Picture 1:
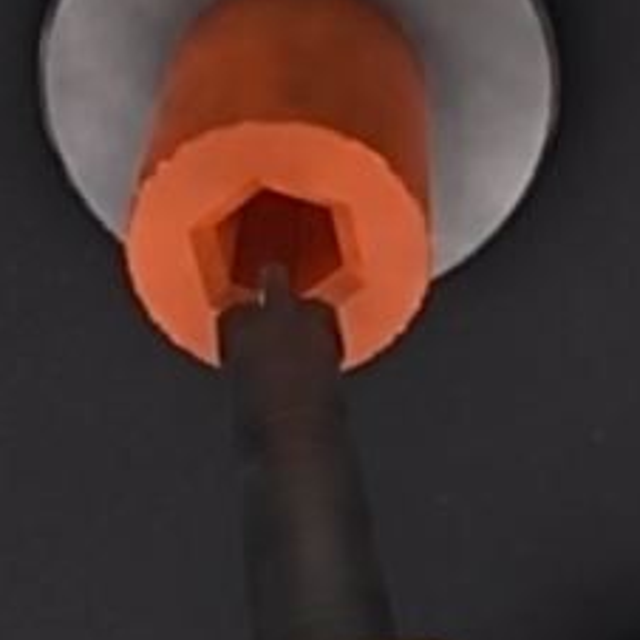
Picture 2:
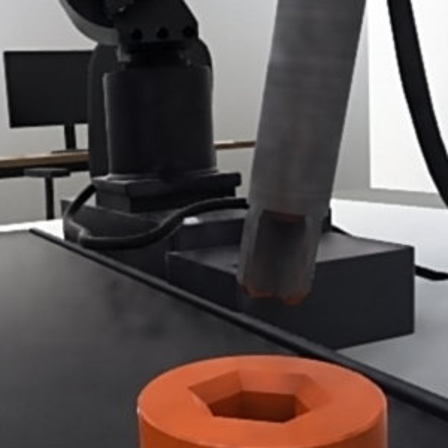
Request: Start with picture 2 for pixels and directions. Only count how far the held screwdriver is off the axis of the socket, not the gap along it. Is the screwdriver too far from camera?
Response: Yes
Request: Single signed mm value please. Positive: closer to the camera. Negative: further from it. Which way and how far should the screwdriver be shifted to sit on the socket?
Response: 0.8
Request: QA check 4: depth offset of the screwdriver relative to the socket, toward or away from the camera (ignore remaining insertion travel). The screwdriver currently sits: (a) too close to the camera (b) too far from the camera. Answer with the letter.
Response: b
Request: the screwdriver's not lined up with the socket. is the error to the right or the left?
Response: to the right
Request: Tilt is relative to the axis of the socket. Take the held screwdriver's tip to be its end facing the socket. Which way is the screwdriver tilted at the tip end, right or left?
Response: Left
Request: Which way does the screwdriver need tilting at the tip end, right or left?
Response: Right
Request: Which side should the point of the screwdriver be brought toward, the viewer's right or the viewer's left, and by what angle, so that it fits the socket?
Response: The viewer's right, 11.0°
